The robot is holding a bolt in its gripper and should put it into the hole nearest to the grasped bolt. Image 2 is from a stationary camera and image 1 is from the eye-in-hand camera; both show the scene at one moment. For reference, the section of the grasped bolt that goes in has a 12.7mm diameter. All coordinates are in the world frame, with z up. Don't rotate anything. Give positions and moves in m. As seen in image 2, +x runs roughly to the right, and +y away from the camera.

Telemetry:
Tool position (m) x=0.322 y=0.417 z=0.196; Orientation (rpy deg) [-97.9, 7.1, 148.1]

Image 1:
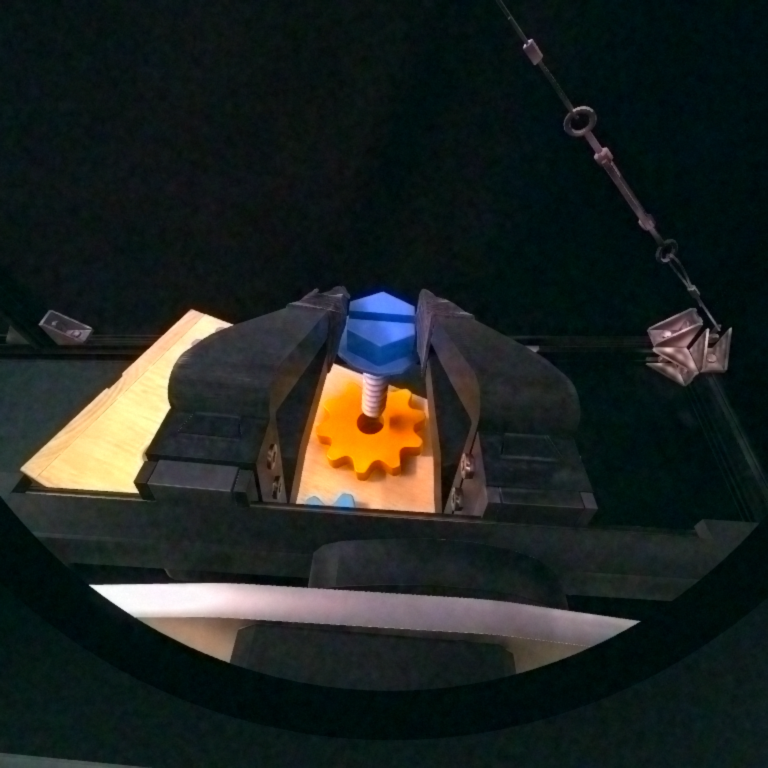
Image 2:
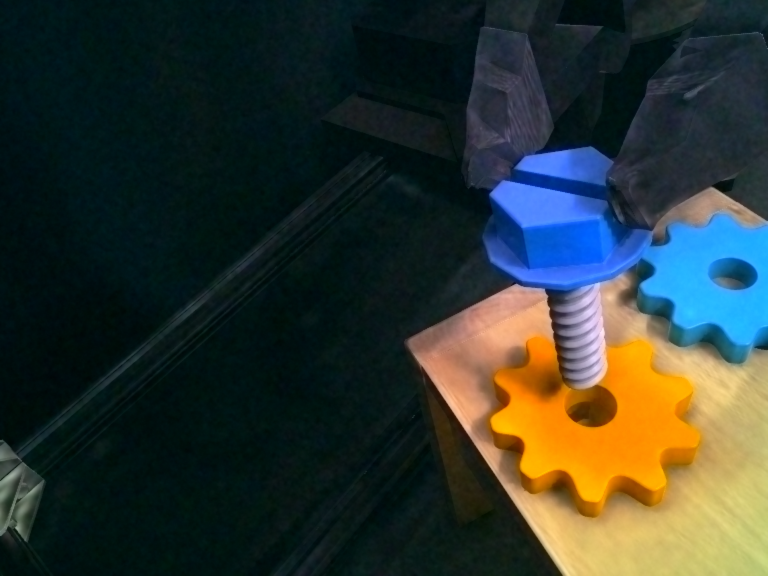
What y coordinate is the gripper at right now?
0.417 m
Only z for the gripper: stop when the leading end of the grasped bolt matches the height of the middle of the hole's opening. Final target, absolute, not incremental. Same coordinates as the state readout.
x=0.322 y=0.417 z=0.184
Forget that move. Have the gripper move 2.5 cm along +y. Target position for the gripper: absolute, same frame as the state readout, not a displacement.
x=0.322 y=0.442 z=0.196
